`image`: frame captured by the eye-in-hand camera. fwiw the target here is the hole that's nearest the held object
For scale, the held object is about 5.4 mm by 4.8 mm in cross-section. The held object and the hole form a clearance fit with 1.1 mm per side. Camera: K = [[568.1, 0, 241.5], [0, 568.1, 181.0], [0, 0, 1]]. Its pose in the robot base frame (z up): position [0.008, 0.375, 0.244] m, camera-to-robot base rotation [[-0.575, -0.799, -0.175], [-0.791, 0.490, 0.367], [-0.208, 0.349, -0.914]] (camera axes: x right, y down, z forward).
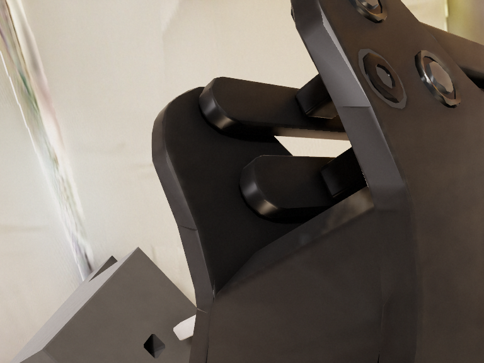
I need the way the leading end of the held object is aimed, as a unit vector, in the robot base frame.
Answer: [-0.14, 0.91, -0.38]
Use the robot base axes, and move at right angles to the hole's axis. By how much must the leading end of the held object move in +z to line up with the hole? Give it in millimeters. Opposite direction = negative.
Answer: 2
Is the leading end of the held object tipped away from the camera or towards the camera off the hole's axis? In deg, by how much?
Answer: Unclear from this view: somewhere between 10° towards and 22° away. I'd look again from closer, or from another side.
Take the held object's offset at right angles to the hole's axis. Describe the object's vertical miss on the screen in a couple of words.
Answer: Too far up
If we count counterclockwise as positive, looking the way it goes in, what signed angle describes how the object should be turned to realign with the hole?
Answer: 13°
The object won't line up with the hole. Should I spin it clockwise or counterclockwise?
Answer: Spin it 13° counterclockwise.
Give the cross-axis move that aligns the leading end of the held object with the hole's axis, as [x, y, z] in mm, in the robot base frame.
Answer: [-0.2, 0.8, 2.0]
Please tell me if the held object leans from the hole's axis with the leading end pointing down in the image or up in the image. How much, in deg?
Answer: Hard to tell from this view: probably between 17° up and 15° down. A closer look or another angle would help.
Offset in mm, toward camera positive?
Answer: -2 mm
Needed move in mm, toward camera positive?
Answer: 2 mm
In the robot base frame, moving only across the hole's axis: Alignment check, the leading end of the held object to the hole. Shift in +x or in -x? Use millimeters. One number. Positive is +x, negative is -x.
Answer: 0
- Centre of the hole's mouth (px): [154, 346]
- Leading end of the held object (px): [180, 331]
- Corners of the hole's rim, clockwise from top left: [152, 332], [166, 346], [156, 360], [142, 346]
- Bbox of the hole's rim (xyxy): [142, 332, 166, 360]
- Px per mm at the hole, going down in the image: 2.7
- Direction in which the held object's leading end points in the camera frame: [-0.56, 0.43, 0.71]
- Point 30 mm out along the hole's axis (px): [196, 327]
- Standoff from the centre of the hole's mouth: 18 mm
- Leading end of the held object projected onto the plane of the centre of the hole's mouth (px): [157, 341]
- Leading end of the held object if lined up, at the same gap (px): [178, 335]
